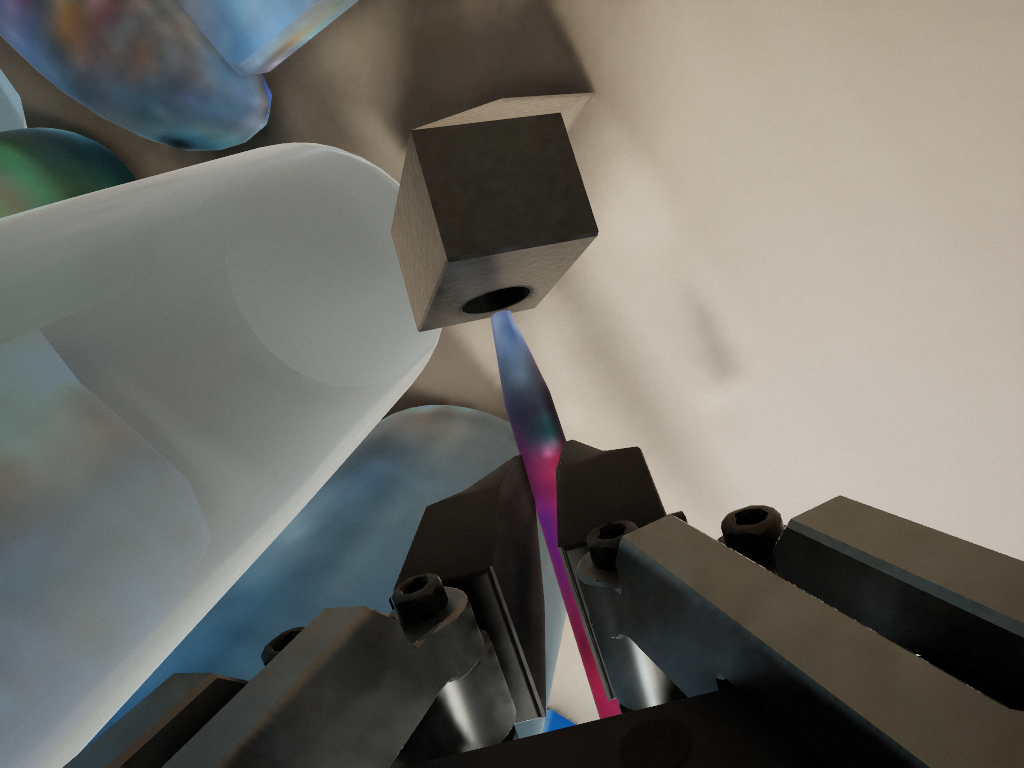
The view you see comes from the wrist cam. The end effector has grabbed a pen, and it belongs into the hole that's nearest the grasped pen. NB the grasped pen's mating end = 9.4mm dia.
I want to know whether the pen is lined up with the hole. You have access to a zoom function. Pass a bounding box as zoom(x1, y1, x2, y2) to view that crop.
zoom(320, 250, 580, 510)
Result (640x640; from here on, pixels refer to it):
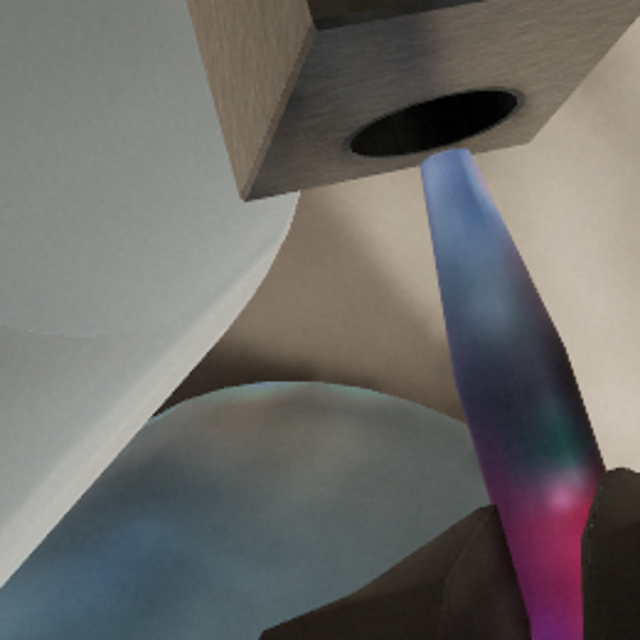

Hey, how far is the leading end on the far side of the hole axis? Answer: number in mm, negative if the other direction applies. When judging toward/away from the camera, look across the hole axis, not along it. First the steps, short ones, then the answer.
Leading end at (444,159), hole at (433,124)
Gap along the axis ≈ 3.2 mm
Pushed straight in, it lands at (434,123)
Its miss has a component of 1.2 px towards the camera
Scale that way ≈ 3.24 px/mm
Offset = 1.2 / 3.24 = 0.4 mm
So: -0.4

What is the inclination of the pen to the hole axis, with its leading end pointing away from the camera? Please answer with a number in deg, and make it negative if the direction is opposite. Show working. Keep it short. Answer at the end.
If it were straight, the pen would be seen about 76° from end-on
It's seen about 73° from end-on
Its back end leans 76 - 73 = 3° towards the camera, so its leading end points away from the camera
So: 3

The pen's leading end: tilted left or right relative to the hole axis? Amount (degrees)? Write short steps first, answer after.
Leading end at (444,159)
30 mm back along its center line: (554,505)
If it were straight, that would be at (547,509)
The difference has a component of 7.8 px right
At about 12.56 px/mm, that's 7.8 / 12.56 = 0.6 mm
Its back end leans asin(0.6 / 30) = 1° that way, so its leading end points left
So: Left, 1°
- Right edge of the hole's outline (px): (517,100)
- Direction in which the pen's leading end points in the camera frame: [-0.29, -0.93, 0.20]
